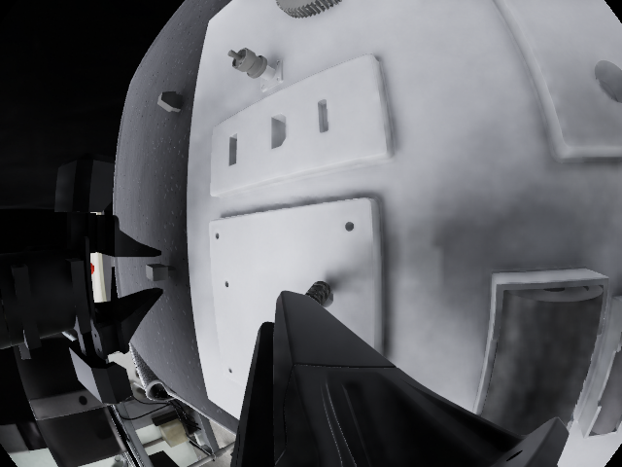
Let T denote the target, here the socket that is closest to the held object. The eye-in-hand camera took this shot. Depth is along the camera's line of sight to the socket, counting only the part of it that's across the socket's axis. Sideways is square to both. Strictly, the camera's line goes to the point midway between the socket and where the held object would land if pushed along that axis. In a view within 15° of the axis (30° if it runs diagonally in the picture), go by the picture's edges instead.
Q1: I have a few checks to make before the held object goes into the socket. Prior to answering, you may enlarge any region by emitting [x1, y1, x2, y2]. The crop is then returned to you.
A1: [280, 240, 380, 340]
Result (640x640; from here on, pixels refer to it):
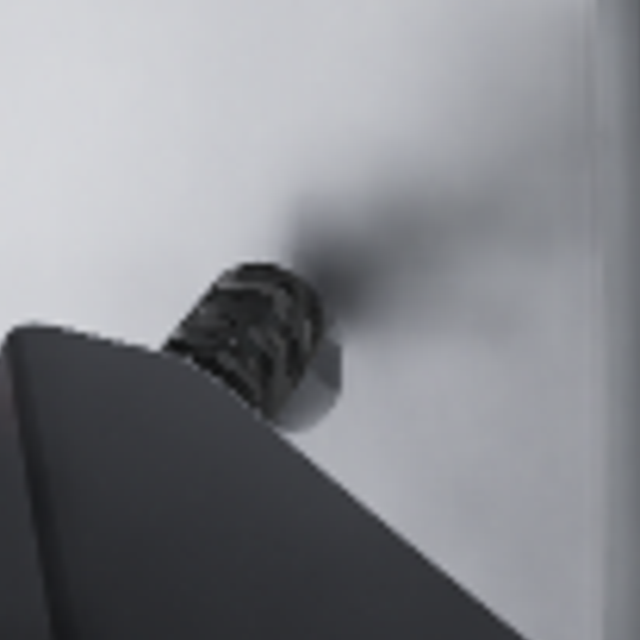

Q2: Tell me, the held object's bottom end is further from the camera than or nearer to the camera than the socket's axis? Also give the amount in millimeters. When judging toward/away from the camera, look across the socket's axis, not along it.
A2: nearer, 2 mm

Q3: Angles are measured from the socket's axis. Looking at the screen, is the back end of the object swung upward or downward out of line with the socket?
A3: downward

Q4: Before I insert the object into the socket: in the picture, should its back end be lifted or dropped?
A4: Lifted

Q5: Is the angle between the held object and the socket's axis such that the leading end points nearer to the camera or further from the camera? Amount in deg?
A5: further, 8.5 deg

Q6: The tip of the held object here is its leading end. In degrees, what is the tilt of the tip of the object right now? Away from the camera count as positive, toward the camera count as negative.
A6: +8.5°
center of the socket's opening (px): (283, 364)
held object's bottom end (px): (266, 317)
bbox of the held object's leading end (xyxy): [206, 259, 326, 374]
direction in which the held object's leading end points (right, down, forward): [0.34, -0.24, 0.91]
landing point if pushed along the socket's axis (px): (292, 308)
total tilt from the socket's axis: 20.0 deg
